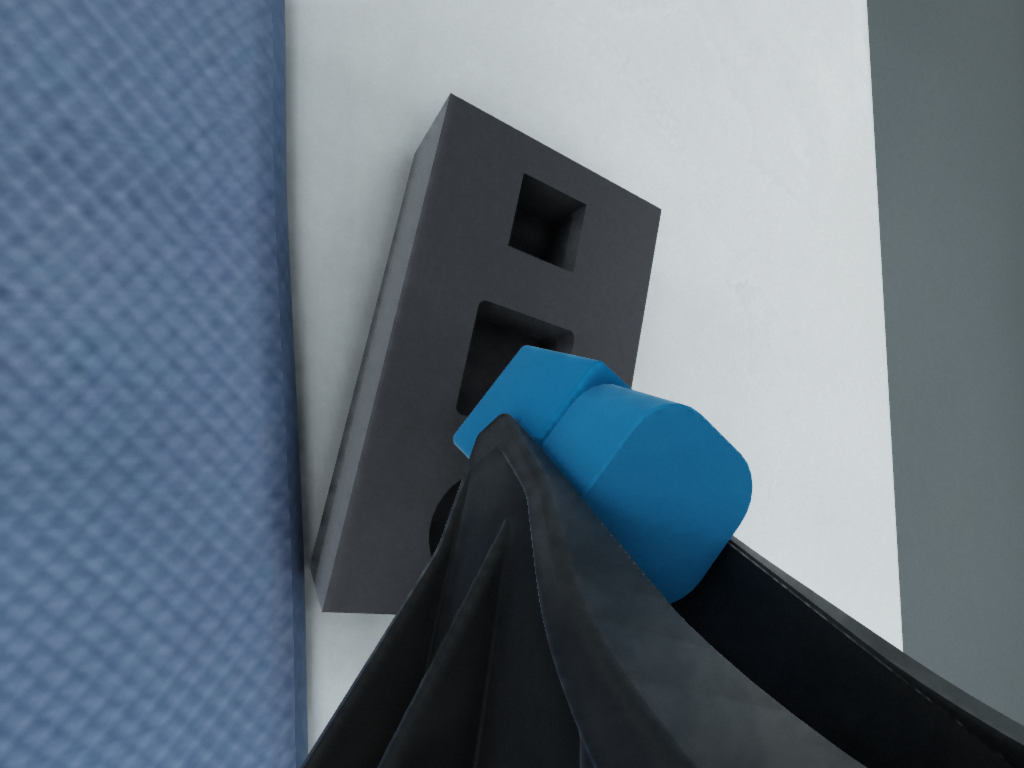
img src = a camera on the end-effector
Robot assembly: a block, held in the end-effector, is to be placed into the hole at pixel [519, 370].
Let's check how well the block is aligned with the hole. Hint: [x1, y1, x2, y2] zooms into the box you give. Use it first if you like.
[300, 140, 890, 730]
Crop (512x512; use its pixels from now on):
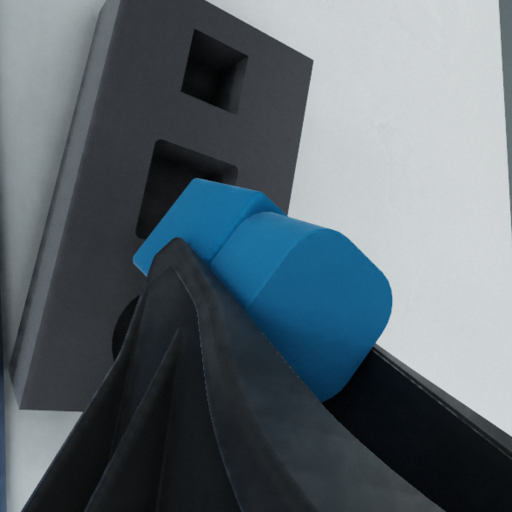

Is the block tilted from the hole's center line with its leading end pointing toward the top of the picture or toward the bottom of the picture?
up

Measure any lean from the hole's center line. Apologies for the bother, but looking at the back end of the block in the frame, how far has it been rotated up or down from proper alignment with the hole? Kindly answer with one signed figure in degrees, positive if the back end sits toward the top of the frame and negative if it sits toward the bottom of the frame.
-10.1°

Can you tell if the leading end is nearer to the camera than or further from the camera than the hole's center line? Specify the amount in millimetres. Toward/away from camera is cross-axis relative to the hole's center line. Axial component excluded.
nearer, 12 mm

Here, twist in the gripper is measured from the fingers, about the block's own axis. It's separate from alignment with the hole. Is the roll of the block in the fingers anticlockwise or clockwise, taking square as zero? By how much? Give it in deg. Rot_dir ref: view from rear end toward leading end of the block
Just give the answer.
clockwise, 15.4°

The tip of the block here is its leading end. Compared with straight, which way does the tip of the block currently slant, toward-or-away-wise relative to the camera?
Away from the camera

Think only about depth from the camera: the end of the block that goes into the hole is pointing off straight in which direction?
Away from the camera

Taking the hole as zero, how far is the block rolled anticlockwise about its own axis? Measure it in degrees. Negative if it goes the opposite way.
-22.7

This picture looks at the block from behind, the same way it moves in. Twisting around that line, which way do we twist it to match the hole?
Counterclockwise.

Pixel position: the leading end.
(201,248)

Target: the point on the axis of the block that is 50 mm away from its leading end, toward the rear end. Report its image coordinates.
(295,303)

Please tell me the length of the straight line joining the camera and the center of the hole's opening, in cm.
16.0 cm

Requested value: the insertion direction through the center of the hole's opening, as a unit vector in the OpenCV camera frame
[-0.46, 0.04, 0.89]

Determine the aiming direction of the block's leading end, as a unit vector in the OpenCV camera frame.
[-0.34, -0.14, 0.93]

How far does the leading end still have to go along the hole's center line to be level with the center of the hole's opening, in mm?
28 mm

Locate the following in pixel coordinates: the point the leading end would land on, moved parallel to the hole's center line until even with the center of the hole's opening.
(164,245)
